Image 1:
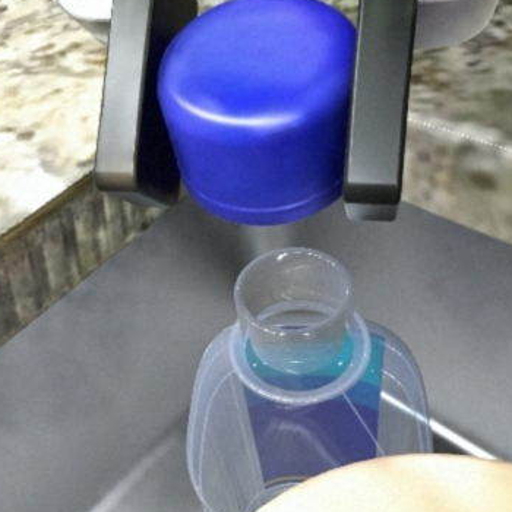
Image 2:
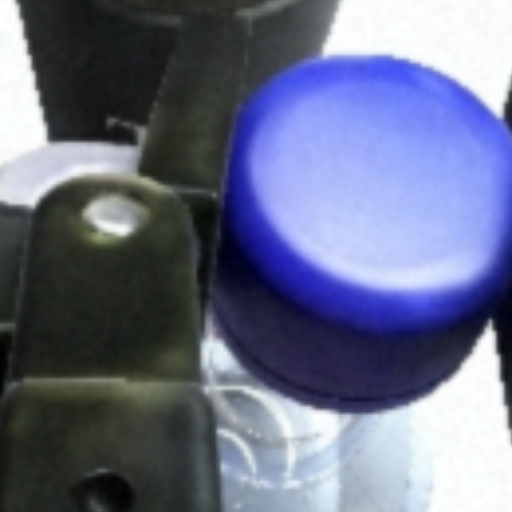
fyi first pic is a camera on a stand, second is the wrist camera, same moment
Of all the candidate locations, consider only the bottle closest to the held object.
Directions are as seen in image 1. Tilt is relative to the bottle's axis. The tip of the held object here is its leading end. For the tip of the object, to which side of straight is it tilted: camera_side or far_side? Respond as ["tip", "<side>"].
["tip", "far_side"]
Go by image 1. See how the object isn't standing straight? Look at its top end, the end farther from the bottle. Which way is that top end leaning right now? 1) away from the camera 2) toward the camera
2
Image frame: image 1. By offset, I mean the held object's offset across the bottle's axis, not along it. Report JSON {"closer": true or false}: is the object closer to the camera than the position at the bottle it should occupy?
{"closer": true}
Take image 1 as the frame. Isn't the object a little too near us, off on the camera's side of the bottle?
Yes
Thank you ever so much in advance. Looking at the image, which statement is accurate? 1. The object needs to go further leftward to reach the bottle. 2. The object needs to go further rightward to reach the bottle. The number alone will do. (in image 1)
2
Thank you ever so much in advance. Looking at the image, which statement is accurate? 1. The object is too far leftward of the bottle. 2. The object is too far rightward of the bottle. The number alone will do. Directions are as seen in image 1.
1
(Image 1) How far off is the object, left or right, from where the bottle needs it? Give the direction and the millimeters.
2 mm left
